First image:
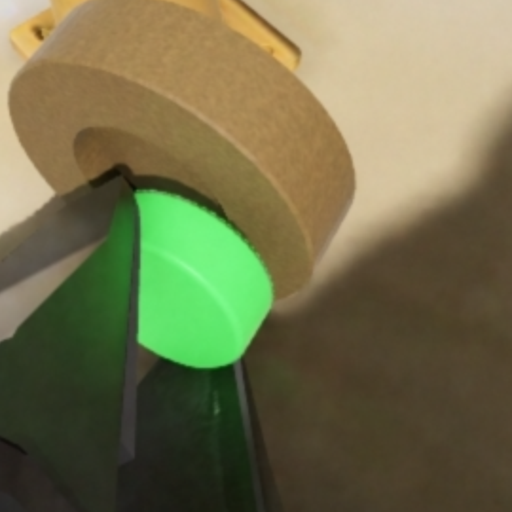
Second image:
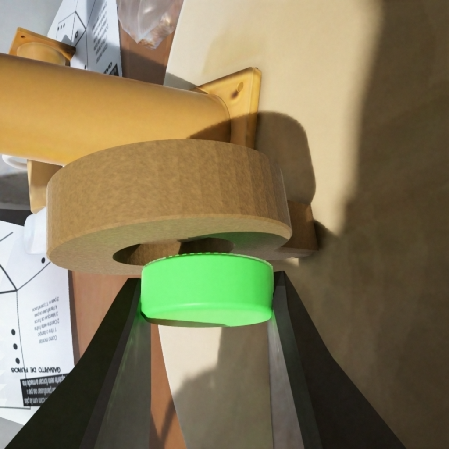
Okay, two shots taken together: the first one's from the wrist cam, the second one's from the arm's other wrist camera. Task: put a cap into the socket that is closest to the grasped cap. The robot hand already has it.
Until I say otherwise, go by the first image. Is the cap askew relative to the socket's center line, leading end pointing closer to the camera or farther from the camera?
farther
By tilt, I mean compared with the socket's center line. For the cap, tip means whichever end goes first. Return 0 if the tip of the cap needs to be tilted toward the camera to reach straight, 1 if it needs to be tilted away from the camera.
0
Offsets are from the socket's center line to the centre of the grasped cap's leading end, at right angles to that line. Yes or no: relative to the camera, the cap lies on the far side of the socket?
No
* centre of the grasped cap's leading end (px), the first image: (188, 258)
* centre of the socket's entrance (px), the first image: (148, 190)
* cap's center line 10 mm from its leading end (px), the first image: (161, 299)
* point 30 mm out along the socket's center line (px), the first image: (58, 317)
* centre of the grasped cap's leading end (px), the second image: (207, 272)
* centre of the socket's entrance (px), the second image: (175, 253)
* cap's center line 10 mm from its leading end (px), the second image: (208, 311)
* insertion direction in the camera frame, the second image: [-0.12, -0.96, 0.27]
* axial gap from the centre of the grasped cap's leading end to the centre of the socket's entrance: 8.2 mm
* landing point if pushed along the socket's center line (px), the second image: (204, 241)
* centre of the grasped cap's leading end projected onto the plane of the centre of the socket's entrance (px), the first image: (210, 224)
